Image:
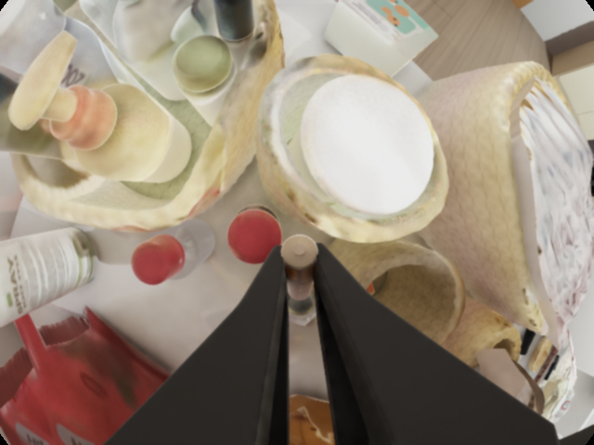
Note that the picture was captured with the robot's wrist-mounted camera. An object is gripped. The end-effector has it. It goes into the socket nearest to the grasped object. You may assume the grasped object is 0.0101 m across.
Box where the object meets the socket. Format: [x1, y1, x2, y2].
[250, 230, 370, 350]
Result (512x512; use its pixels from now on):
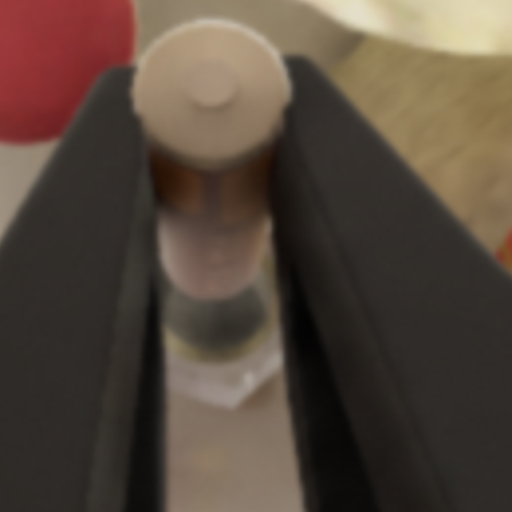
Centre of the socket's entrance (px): (214, 296)
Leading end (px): (212, 253)
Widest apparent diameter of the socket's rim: 114 px
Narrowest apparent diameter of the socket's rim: 108 px
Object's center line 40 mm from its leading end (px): (211, 108)
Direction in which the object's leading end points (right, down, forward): [0.01, 0.49, 0.87]
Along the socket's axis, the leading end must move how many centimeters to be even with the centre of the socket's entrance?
Can't tell exactly from nearly end-on: probably 2.50 to 4.00 cm. A look from the side would help.
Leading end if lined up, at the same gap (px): (213, 223)
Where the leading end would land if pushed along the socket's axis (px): (213, 320)
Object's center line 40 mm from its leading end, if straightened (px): (210, 85)
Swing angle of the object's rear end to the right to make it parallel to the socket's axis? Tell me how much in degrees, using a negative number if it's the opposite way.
-0.1
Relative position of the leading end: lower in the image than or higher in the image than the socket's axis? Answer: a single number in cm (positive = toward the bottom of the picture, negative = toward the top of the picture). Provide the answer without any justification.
0.32
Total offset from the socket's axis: 0.32 cm
